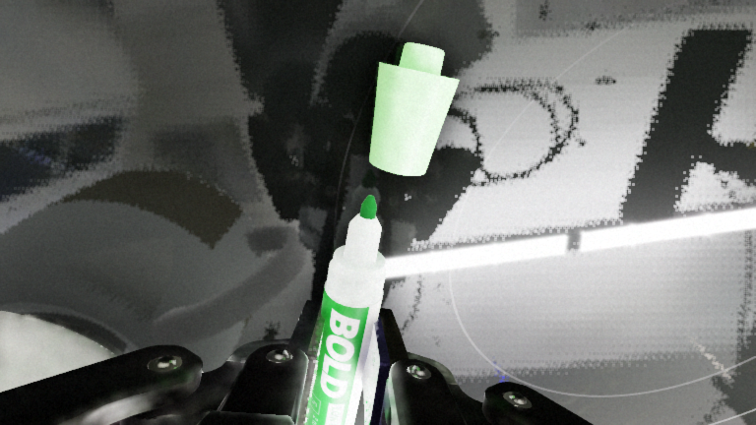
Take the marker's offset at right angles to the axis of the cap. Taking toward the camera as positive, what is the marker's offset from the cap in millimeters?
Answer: 2.1 mm
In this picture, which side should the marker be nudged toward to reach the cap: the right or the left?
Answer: It should be nudged toward the right.
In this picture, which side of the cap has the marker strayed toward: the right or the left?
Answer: It has strayed toward the left.
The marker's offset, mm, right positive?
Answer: -5.1 mm
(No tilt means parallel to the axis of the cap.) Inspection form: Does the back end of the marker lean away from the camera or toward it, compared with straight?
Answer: The back end leans 4° toward the camera.
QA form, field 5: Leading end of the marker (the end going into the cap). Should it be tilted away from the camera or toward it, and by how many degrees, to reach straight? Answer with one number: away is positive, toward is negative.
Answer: -4°
